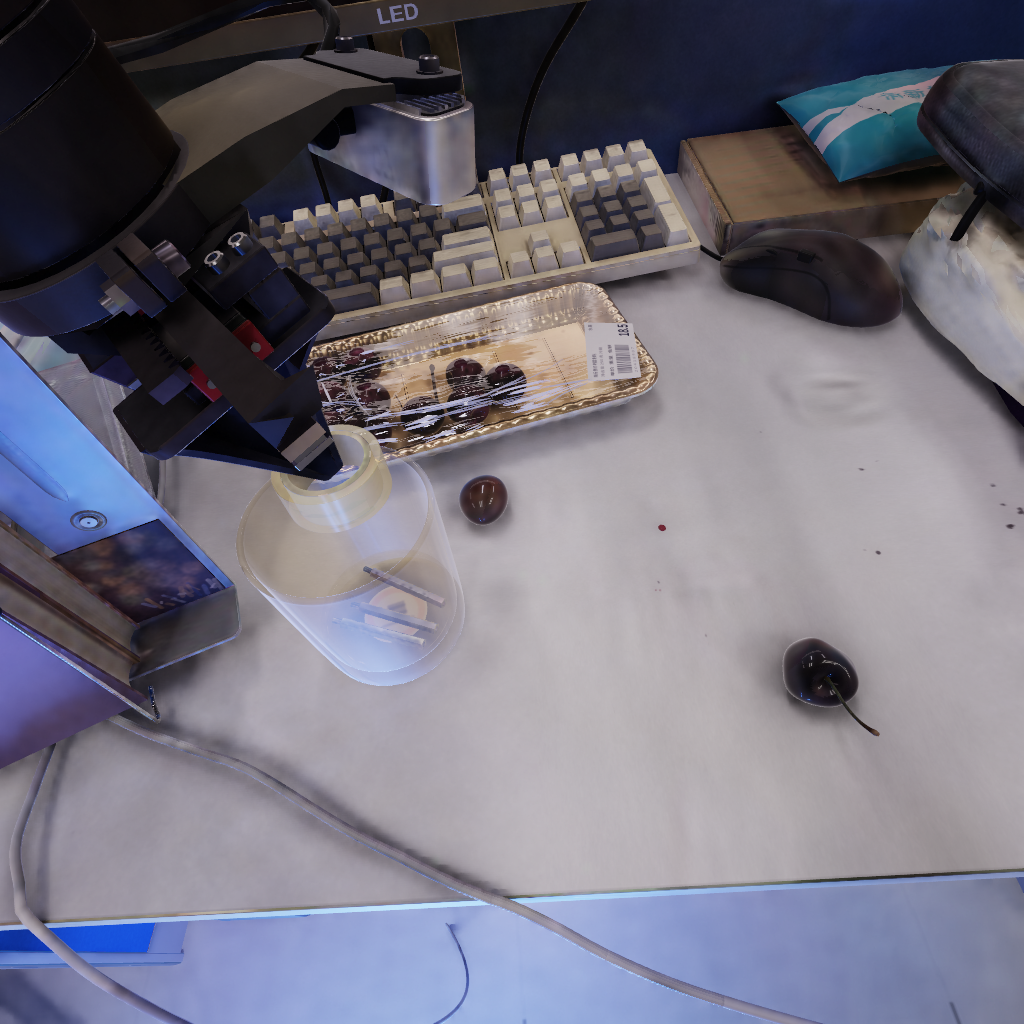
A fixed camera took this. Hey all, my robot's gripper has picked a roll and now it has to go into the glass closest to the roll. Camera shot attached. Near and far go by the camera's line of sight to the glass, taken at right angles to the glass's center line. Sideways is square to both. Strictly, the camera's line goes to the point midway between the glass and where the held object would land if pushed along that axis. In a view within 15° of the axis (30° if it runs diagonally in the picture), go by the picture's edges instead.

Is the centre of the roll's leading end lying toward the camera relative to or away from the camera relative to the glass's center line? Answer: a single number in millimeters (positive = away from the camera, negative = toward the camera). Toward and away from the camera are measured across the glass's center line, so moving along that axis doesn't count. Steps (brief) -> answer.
Bottom at (340, 491), glass at (336, 514)
Gap along the axis ≈ 4.4 mm
Pushed straight in, it lands at (344, 499)
Its miss has a component of 10.3 px away from the camera
Scale that way ≈ 1.82 px/mm
Offset = 10.3 / 1.82 = 5.7 mm
Answer: 5.7
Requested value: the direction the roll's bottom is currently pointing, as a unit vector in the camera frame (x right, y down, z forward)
[0.09, 0.63, 0.77]
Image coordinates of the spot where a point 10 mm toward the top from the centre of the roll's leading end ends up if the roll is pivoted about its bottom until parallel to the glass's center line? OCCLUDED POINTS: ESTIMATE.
(331, 475)
